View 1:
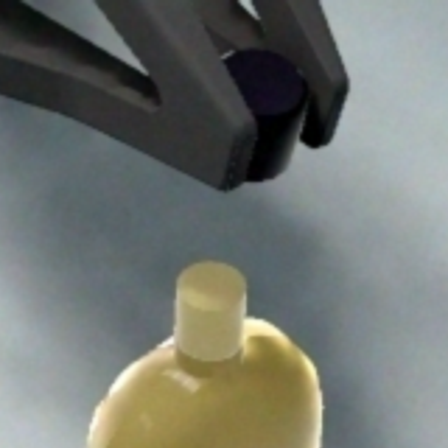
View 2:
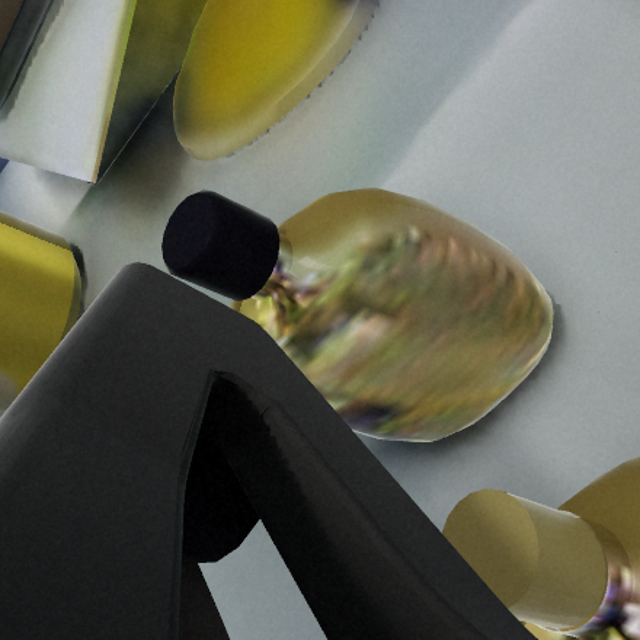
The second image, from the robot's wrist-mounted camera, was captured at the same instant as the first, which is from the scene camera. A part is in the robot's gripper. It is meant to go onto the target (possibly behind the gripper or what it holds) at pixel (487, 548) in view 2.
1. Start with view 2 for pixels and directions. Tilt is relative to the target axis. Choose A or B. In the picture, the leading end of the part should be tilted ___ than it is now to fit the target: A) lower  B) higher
B
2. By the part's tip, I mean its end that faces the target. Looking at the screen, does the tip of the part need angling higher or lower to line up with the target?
Higher
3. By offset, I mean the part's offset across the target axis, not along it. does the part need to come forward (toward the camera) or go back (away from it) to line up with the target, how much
forward, 4.0 mm
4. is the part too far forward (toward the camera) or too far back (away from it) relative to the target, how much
too far back, 4.0 mm
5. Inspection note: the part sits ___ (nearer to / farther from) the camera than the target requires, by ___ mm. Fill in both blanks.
Farther from, 4.0 mm
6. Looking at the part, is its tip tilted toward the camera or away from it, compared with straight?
toward
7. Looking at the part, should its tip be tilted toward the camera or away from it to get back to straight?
away
